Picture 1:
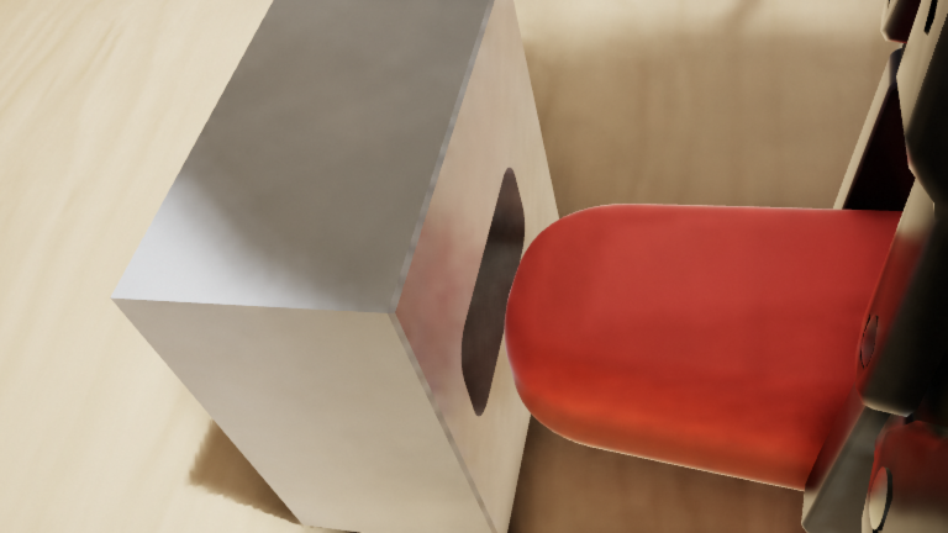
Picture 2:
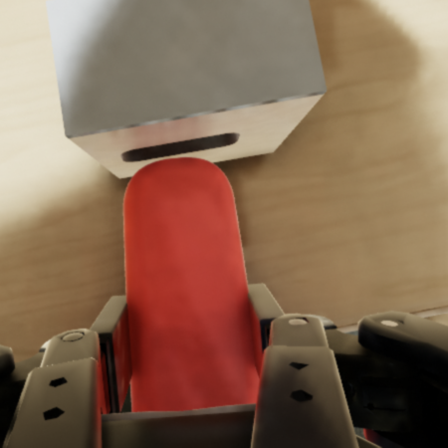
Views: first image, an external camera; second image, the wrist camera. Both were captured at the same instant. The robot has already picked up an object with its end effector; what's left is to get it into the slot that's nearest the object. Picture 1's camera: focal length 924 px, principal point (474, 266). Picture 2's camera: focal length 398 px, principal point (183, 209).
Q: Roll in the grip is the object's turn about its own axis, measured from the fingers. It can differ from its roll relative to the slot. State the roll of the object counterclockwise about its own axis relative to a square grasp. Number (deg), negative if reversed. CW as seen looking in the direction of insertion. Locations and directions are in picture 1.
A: 1
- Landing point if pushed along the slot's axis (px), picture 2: (173, 151)
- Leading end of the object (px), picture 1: (517, 308)
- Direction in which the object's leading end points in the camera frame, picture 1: [-0.94, -0.09, 0.34]
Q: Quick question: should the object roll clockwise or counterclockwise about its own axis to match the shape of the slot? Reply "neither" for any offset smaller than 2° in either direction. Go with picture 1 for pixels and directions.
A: neither
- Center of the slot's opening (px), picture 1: (495, 286)
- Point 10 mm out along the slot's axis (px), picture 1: (559, 289)
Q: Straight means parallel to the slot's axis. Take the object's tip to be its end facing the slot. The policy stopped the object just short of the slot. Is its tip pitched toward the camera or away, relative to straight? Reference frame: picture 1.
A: Its tip is pitched away from the camera.
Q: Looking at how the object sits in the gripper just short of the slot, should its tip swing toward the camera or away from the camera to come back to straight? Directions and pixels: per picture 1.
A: Its tip should swing 3° toward the camera.
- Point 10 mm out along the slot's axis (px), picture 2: (184, 177)
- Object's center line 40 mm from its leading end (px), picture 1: (790, 338)
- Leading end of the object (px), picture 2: (174, 161)
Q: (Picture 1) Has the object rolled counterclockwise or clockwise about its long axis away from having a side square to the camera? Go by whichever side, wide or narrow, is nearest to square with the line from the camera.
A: Clockwise
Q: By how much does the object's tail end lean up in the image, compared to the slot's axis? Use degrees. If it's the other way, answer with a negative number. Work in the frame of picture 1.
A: -3
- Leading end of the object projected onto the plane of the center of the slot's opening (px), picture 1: (495, 307)
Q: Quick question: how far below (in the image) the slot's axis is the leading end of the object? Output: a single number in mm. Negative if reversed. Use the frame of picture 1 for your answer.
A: 3
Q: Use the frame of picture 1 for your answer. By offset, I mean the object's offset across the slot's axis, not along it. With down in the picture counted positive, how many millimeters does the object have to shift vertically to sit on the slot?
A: -3 mm
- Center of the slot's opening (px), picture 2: (179, 148)
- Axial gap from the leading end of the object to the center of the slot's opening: 3 mm
